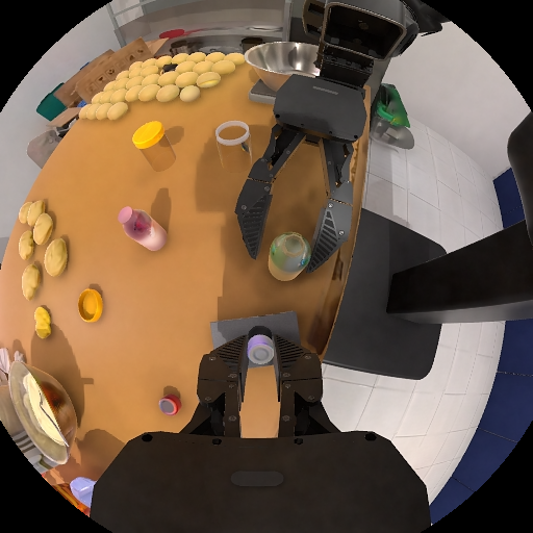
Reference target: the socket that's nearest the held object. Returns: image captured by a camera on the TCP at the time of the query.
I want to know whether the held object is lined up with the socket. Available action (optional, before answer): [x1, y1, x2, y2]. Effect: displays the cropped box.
[210, 280, 320, 390]
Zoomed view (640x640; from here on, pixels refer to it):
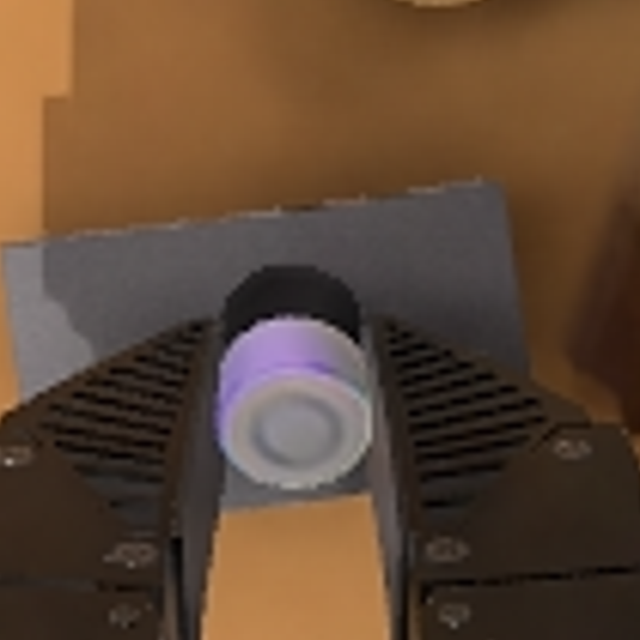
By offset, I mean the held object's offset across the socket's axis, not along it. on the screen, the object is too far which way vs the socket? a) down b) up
a
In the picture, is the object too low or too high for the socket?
It's too low in the picture.
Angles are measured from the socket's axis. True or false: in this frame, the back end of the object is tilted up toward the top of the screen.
False
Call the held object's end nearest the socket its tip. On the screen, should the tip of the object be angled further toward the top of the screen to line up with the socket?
No
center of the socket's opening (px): (291, 336)
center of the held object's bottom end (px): (293, 376)
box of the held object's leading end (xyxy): [219, 314, 367, 435]
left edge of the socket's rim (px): (216, 335)
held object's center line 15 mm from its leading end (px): (294, 429)
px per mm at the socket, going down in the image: 6.0
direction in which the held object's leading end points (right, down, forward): [-0.04, -0.18, 0.98]
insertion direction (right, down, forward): [-0.02, 0.22, 0.98]
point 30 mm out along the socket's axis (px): (288, 362)
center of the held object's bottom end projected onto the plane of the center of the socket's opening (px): (293, 372)
